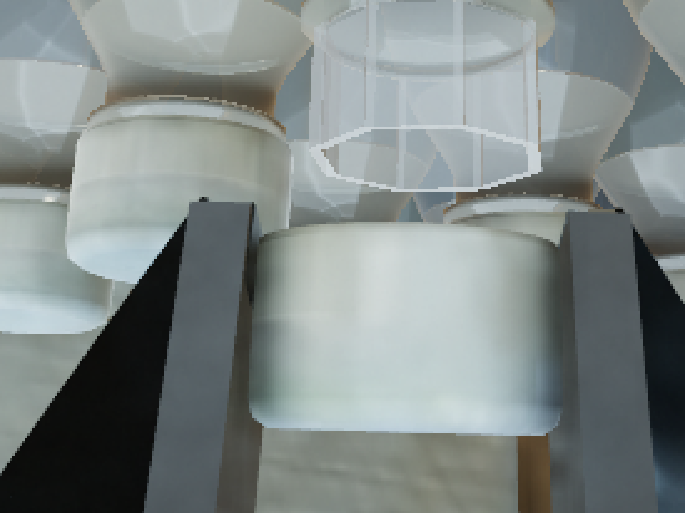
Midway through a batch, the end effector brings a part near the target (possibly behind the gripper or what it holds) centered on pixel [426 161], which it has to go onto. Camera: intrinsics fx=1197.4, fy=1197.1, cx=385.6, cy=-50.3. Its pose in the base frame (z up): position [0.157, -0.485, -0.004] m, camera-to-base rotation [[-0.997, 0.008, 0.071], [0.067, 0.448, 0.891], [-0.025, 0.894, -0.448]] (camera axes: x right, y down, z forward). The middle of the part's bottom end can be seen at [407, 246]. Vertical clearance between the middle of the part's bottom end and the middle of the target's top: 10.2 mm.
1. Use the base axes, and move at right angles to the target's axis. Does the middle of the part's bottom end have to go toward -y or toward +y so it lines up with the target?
+y
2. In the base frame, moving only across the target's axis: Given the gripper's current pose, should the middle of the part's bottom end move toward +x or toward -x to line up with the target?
-x
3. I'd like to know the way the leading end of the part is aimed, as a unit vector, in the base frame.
[-0.01, -0.08, -1.00]
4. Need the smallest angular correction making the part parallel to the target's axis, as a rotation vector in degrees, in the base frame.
[5, 0, 0]
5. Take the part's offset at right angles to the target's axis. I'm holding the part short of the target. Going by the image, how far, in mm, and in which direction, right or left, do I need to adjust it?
2.0 mm, right
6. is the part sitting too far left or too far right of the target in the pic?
too far left
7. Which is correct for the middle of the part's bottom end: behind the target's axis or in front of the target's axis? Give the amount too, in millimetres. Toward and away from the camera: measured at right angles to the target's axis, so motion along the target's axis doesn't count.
in front, 2.7 mm
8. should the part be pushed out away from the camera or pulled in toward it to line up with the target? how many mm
pushed out away from the camera, 2.7 mm
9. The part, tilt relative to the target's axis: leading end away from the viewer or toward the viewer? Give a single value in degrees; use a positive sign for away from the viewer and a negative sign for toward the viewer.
-5
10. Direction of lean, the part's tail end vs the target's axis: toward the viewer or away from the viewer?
away
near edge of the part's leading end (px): [406, 221]
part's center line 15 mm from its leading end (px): [404, 397]
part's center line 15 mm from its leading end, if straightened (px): [405, 396]
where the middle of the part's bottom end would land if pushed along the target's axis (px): [409, 153]
